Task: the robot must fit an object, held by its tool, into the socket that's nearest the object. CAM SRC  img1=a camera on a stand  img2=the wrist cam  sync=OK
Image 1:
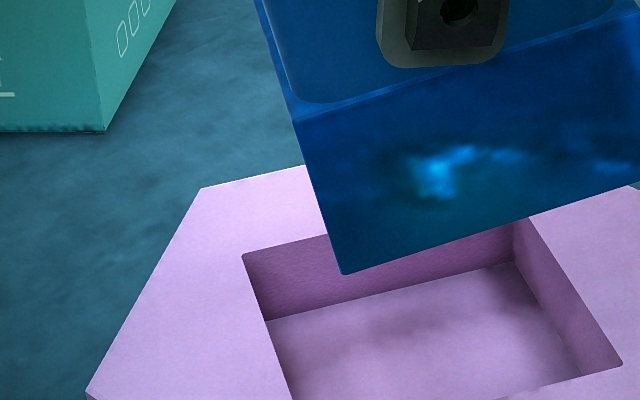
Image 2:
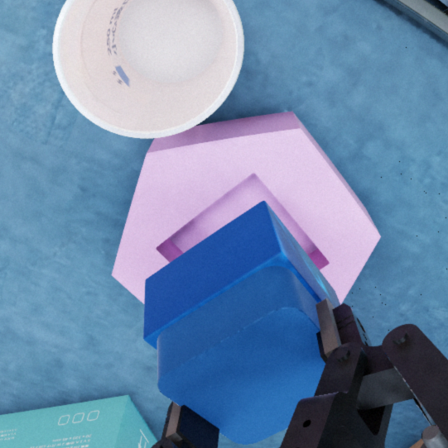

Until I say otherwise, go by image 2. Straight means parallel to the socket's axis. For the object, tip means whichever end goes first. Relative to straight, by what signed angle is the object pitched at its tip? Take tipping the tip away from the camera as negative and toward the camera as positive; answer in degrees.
+6°

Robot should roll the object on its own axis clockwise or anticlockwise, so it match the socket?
anticlockwise

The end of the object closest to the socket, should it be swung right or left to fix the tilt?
It should be swung right.

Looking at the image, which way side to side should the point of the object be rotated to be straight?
Right

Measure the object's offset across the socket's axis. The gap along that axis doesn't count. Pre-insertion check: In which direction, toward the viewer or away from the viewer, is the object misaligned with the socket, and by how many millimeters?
Toward the viewer, 12.2 mm
